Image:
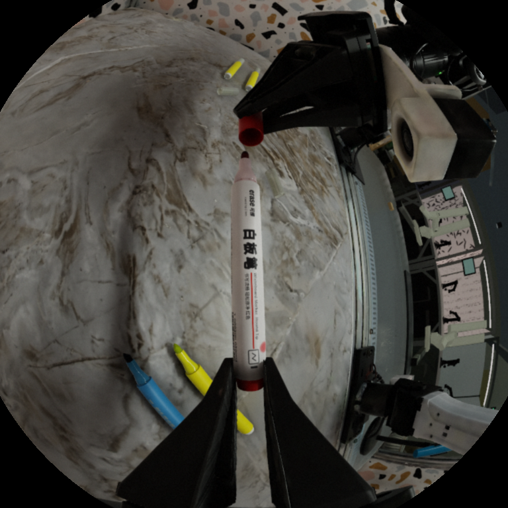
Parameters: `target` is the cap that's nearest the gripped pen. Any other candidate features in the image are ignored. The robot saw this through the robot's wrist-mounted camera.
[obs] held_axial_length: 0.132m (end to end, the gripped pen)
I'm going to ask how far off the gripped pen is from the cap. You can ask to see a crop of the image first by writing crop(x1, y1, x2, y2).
crop(200, 120, 300, 220)
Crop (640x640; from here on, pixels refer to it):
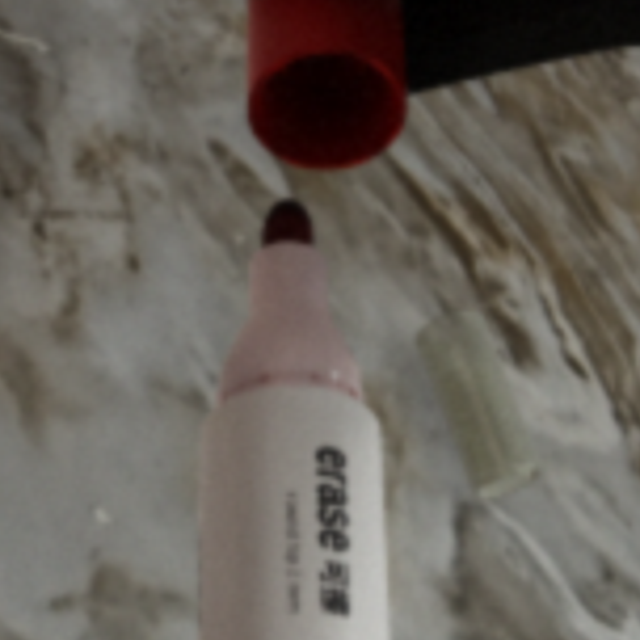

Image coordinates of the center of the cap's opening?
[327, 111]

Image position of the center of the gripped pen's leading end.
[287, 202]

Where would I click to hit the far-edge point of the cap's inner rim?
[327, 164]

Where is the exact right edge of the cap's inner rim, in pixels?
[396, 110]

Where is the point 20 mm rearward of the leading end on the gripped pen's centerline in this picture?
[289, 369]

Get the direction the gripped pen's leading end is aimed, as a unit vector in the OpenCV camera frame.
[-0.03, -0.98, 0.20]

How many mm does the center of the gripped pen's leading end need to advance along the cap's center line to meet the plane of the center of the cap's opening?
7.4 mm

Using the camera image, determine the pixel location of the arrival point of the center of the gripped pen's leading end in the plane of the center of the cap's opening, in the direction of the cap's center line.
[287, 158]

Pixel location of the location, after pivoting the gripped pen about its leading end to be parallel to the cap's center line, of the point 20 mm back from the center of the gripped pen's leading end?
[289, 344]

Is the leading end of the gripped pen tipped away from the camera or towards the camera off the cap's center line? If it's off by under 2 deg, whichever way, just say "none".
towards

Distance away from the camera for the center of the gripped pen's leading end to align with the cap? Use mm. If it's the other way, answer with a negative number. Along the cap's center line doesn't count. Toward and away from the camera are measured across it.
-5.8

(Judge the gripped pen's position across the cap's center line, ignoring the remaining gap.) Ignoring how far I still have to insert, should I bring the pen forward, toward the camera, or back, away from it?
I should bring it forward.
